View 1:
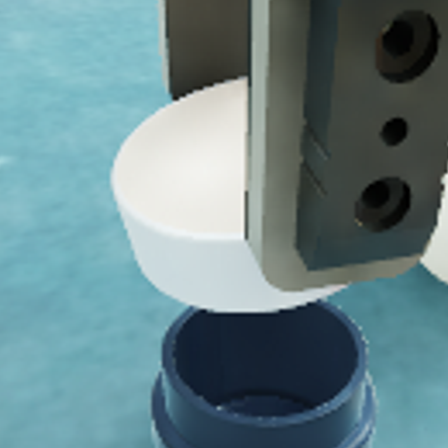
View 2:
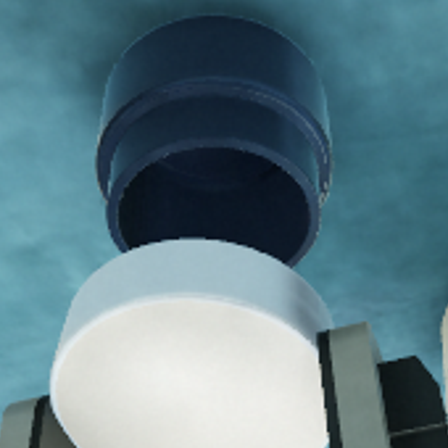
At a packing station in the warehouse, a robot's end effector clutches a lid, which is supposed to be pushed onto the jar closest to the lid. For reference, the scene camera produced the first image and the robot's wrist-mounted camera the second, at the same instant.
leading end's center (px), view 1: (267, 221)
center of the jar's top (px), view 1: (265, 349)
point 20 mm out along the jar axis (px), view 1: (268, 251)
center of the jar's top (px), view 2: (214, 222)
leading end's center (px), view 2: (200, 349)
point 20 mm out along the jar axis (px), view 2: (212, 315)
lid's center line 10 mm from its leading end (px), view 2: (195, 397)
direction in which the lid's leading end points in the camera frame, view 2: [0.04, -0.65, 0.76]
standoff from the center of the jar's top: 26.6 mm
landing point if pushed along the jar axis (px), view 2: (203, 222)
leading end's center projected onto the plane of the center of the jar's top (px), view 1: (264, 356)
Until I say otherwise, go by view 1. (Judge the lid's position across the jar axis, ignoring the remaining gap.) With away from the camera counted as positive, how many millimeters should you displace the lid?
1.7 mm
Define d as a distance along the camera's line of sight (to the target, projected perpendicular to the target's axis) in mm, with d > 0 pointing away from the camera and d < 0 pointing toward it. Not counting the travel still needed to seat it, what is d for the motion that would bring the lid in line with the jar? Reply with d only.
1.7
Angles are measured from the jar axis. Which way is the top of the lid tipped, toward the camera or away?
toward
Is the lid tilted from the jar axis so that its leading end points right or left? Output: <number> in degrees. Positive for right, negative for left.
11
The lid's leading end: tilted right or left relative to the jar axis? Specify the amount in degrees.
11° right
